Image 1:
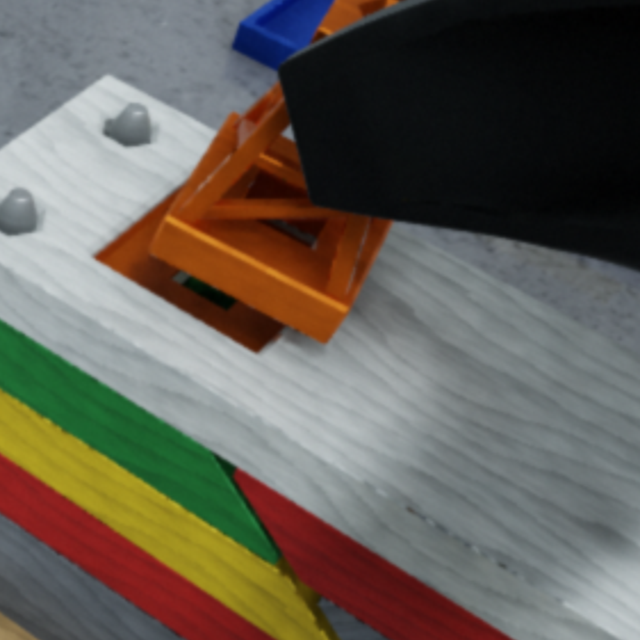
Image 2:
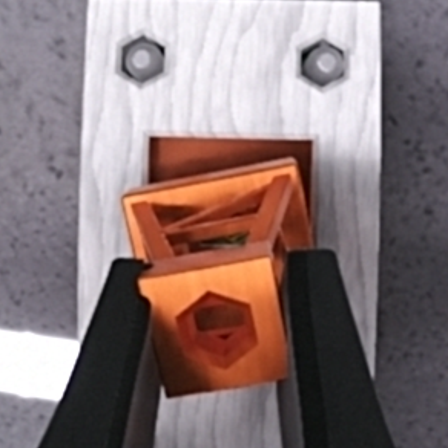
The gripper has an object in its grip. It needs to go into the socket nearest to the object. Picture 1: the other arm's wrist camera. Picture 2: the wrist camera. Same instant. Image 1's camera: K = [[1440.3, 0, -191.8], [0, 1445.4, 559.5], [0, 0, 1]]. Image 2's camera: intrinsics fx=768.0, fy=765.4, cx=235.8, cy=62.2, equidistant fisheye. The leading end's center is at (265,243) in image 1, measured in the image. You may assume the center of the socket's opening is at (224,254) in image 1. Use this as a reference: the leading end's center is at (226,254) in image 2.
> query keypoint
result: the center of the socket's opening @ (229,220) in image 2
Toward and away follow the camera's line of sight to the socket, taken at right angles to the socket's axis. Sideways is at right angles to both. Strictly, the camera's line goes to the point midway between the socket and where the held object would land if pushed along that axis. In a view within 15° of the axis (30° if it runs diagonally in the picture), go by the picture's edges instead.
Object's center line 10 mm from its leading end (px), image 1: (293,196)
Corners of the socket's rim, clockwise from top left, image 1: (86,252), (193,166), (359,256), (259,353)
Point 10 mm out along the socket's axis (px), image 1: (243,203)
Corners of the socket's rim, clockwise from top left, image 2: (145,132), (317,136), (313,306), (141,302)
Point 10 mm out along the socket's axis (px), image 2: (228,224)
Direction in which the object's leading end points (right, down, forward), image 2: [0.02, 0.01, 1.00]
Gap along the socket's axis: 5.7 mm
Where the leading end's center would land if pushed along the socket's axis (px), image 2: (227,251)
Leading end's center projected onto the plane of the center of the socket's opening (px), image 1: (254,272)
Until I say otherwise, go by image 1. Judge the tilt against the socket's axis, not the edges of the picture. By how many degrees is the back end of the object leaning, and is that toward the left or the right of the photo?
7°, toward the right.
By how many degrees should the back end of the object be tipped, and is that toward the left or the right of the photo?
7°, toward the left.
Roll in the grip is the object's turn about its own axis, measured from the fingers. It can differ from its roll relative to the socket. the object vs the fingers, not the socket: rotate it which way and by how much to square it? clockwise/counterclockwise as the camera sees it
clockwise, 12°
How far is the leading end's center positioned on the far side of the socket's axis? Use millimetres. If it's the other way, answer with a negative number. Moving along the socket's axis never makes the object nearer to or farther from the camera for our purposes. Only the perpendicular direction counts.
-2.0
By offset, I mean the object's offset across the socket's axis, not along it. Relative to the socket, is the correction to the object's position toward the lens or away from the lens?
Away from the lens
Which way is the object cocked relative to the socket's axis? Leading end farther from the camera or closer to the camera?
Farther
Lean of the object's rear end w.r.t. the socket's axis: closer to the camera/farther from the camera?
Closer
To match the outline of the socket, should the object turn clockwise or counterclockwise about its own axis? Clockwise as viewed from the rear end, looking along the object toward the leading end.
Clockwise
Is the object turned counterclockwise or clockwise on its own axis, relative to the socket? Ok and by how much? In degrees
12° counterclockwise
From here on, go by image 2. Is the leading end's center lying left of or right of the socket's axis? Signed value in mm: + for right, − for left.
-0.3
